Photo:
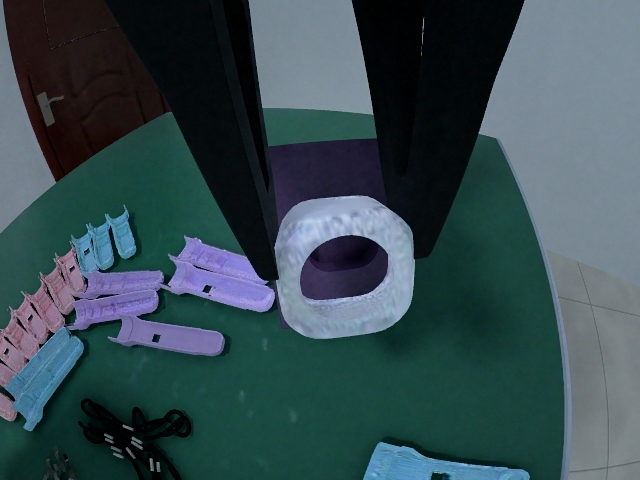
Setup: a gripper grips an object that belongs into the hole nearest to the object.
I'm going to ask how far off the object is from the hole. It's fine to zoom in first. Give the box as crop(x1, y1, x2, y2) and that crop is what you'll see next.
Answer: crop(170, 120, 420, 370)
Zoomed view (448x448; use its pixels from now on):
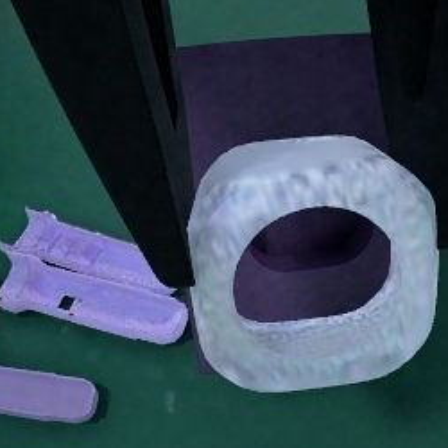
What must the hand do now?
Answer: Tilt the object's back end 4° right, pivoting on its leading end. Move the object 10 mm right and 8 mm down in the image. Then slide it straight in.
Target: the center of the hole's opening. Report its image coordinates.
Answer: (310, 207)
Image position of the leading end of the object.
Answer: (301, 238)
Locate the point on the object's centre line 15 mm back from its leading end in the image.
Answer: (319, 290)
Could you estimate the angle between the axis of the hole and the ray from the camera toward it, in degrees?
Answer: 20°
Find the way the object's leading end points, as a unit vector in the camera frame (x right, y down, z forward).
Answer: [-0.06, -0.31, 0.95]
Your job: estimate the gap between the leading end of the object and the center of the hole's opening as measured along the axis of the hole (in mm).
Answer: 42 mm
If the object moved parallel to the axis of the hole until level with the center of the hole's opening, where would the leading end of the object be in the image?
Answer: (263, 170)
